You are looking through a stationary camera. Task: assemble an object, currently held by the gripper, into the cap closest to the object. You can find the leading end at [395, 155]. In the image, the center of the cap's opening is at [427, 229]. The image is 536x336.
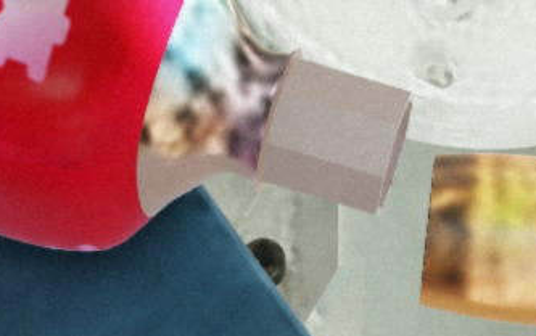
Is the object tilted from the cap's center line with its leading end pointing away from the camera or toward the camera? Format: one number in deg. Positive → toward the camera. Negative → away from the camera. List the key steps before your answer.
If it were straight, the object would be seen about 91° from end-on
It's seen about 95° from end-on
Its back end leans 95 - 91 = 4° away from the camera, so its leading end points toward the camera
So: 4

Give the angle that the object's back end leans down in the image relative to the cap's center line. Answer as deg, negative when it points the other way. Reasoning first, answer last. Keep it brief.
Leading end at [395, 155]
50 mm back along its center line: [131, 75]
If it were straight, that would be at [119, 123]
The difference has a component of 49.9 px up in the image
At about 5.55 px/mm, that's 49.9 / 5.55 = 9.0 mm
Its back end leans asin(9.0 / 50) = 10° that way, so its leading end points down in the image
So: -10

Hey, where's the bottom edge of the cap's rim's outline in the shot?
[419, 301]

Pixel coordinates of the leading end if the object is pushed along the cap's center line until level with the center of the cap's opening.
[434, 159]
